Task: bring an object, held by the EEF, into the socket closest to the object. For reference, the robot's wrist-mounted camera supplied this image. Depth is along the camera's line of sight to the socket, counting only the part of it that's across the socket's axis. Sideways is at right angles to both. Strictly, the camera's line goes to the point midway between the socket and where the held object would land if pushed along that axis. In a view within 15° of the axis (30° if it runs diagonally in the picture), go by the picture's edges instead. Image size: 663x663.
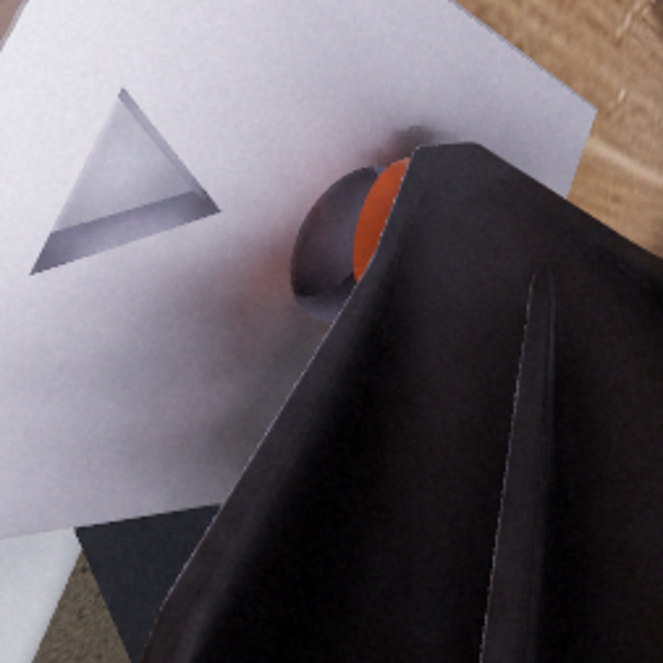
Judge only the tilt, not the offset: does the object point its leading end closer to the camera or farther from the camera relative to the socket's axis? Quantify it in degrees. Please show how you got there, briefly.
Leading end at [397, 230]
10 mm back along its center line: [443, 242]
If it were straight, that would be at [434, 250]
The difference has a component of 5.1 px farther from the camera
At about 3.4 px/mm, that's 5.1 / 3.4 = 1.5 mm
Its rear end leans asin(1.5 / 10) = 9° that way, so its leading end points closer to the camera
So: 9° closer

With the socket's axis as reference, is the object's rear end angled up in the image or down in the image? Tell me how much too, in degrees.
11° up

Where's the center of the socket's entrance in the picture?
[358, 243]

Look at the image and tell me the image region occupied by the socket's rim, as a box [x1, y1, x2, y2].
[290, 166, 415, 321]

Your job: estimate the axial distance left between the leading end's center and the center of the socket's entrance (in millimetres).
7.8

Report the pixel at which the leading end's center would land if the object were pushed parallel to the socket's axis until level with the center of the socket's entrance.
[370, 215]

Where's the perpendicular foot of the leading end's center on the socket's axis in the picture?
[384, 259]
